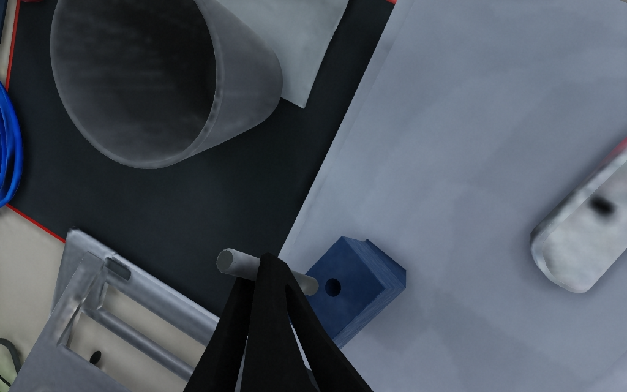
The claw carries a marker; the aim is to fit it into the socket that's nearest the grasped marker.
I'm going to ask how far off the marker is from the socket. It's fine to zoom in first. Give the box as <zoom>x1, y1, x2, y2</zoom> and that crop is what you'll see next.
<zoom>280, 240, 380, 340</zoom>
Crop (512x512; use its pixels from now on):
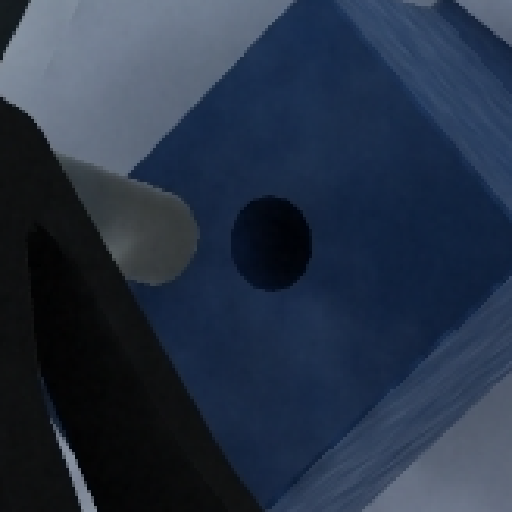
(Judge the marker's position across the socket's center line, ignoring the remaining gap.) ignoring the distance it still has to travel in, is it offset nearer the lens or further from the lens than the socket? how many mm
further from the lens, 1 mm
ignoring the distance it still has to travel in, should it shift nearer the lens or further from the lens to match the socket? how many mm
nearer the lens, 1 mm
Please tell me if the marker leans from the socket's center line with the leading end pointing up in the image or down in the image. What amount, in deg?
Down, 8.2°
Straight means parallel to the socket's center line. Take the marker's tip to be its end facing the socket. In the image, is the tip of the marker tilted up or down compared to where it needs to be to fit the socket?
down
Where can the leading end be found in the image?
x=161, y=238
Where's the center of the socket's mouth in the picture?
x=270, y=243
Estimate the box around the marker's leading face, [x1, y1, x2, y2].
[122, 193, 200, 285]
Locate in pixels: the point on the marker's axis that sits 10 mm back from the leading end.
x=111, y=223
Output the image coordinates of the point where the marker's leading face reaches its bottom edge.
x=157, y=286
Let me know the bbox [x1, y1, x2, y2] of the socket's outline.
[230, 196, 311, 291]
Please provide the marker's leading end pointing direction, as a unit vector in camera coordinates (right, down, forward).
[0.47, 0.36, 0.80]
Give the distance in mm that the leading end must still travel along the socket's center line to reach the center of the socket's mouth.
21 mm
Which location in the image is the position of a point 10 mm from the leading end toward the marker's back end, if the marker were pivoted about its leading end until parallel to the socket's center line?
x=107, y=239
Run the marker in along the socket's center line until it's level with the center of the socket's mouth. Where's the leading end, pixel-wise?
x=259, y=238
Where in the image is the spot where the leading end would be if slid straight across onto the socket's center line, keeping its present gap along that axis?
x=173, y=243
